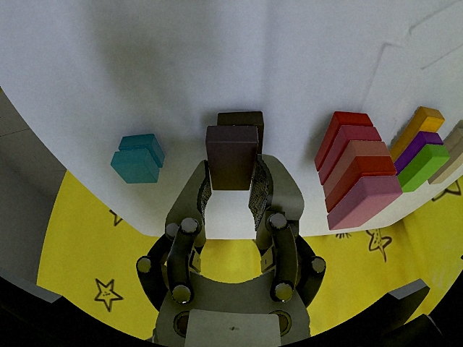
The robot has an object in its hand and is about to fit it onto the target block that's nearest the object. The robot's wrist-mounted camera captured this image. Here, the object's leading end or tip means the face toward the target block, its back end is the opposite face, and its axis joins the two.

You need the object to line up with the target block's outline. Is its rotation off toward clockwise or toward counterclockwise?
It's off toward clockwise.
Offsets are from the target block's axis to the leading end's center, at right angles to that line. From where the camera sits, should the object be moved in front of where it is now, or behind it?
behind
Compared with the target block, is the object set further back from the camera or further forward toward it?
Further forward
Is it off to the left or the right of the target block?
left
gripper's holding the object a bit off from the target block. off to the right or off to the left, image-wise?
to the left
